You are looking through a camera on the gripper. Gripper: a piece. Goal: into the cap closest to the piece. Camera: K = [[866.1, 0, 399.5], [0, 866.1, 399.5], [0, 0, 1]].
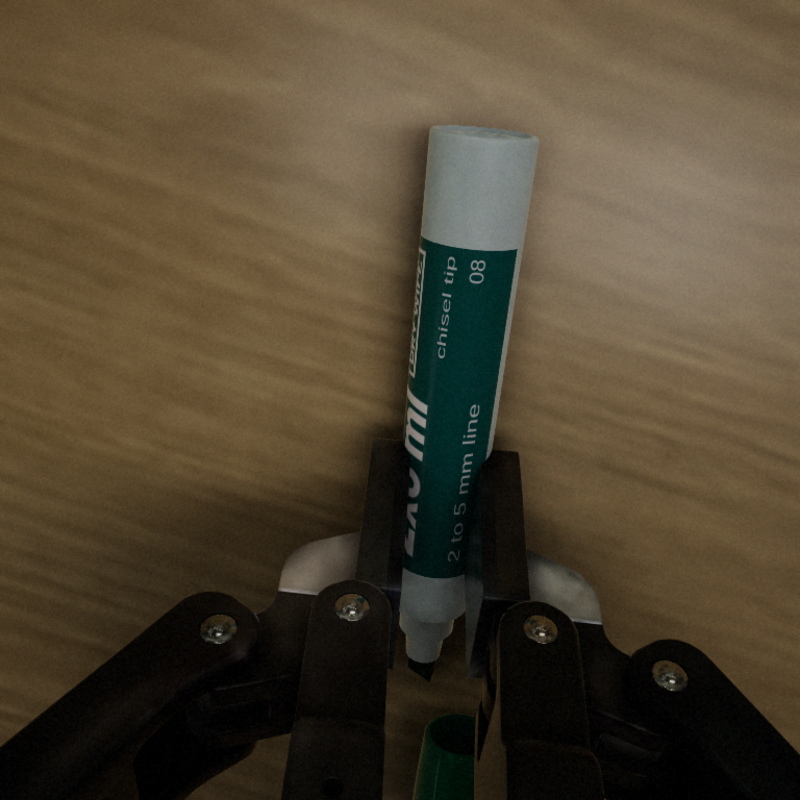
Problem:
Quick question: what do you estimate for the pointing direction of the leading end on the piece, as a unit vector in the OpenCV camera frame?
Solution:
[-0.09, 0.92, 0.38]

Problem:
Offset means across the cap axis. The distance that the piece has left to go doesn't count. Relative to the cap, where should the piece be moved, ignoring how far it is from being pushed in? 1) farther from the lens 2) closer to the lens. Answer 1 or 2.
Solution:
2

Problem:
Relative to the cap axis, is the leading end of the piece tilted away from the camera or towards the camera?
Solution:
Away

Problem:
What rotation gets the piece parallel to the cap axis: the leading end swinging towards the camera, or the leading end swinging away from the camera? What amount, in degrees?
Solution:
8 degrees towards

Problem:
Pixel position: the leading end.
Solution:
[424, 675]

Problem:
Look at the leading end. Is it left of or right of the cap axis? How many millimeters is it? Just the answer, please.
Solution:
9.0 mm left

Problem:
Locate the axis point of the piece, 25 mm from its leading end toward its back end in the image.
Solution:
[436, 577]

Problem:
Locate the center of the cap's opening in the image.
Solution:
[461, 734]

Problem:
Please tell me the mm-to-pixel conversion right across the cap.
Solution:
4.8

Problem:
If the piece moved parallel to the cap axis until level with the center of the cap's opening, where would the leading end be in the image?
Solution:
[421, 715]

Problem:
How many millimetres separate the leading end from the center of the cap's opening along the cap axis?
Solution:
9.9 mm

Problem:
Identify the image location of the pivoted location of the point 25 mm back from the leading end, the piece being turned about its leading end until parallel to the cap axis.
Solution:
[433, 568]

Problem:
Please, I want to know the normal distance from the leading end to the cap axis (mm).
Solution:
10.1
